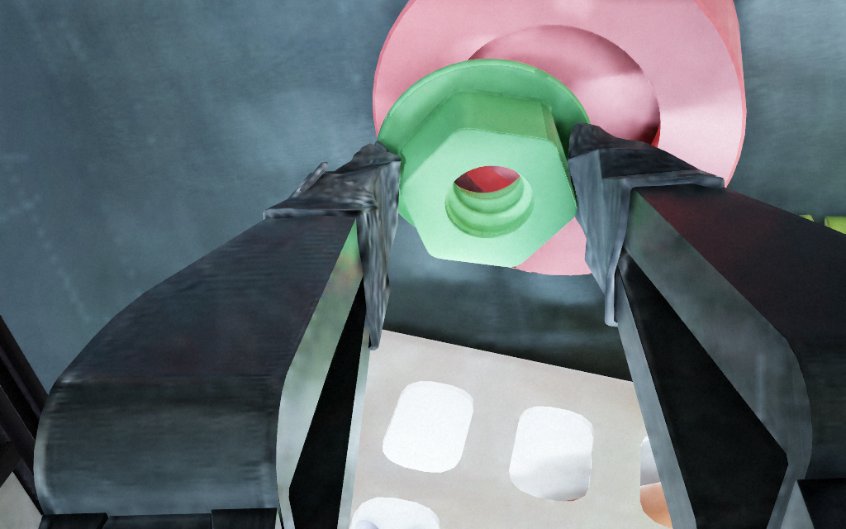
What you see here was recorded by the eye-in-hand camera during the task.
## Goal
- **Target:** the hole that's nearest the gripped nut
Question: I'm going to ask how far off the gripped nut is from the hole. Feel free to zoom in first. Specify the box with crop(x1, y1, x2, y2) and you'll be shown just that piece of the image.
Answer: crop(170, 0, 660, 490)
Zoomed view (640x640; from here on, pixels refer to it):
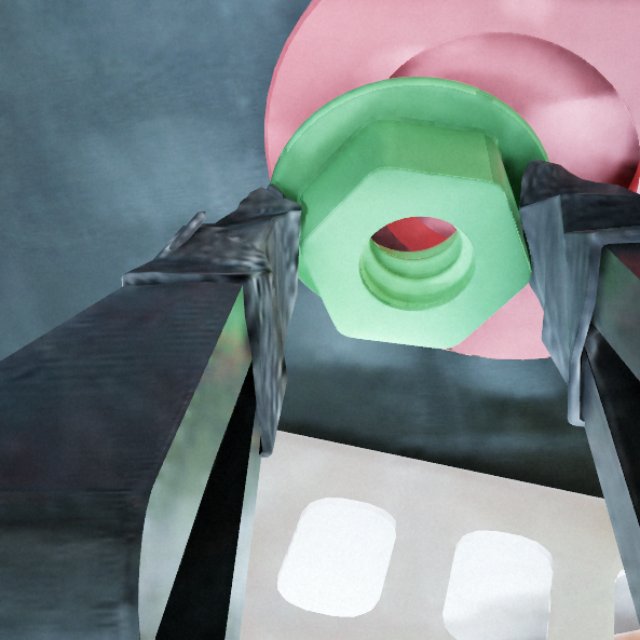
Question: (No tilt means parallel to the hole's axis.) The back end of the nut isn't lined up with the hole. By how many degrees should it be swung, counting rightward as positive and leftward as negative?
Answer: -14°
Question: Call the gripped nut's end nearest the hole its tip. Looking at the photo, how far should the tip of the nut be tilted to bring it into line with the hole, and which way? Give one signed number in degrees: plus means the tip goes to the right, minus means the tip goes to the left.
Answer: 14°
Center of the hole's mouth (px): (497, 165)
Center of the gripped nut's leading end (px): (410, 201)
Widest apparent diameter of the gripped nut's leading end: 285 px
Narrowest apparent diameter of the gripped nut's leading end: 239 px
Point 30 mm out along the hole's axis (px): (464, 292)
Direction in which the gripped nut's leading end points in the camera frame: [-0.01, -0.64, 0.77]
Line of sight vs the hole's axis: 28 degrees
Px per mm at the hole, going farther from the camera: 7.0
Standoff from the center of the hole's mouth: 13 mm
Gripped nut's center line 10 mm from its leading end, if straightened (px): (395, 243)
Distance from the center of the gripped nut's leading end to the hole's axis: 9 mm
